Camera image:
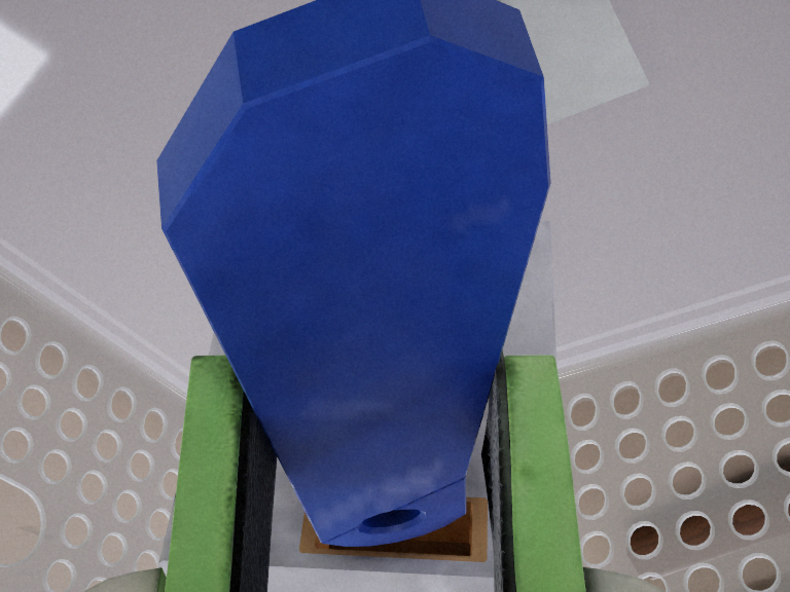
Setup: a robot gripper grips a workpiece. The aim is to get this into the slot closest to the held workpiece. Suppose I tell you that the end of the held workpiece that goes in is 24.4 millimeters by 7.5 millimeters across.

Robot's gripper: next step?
Swing the workpiece's back end 8° away from the camera, pivoting on its leading end. Twist it 14° clockwise, as seen from its back end. Then push it straight in.

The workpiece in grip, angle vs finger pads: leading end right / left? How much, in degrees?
0°

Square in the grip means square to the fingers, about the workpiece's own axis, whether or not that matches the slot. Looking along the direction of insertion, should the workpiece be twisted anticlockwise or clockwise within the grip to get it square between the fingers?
clockwise

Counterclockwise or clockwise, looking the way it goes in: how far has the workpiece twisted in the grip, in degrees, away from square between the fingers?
counterclockwise, 10 degrees
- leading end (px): (390, 521)
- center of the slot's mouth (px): (394, 524)
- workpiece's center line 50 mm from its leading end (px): (377, 401)
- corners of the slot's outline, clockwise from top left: (321, 495), (472, 502), (471, 556), (314, 548)
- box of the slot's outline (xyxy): [314, 495, 472, 556]
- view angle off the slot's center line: 25°
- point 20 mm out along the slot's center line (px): (389, 469)
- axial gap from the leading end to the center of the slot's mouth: 2.7 mm
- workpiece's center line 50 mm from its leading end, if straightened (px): (373, 351)
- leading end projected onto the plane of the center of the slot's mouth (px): (391, 528)
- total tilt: 8°
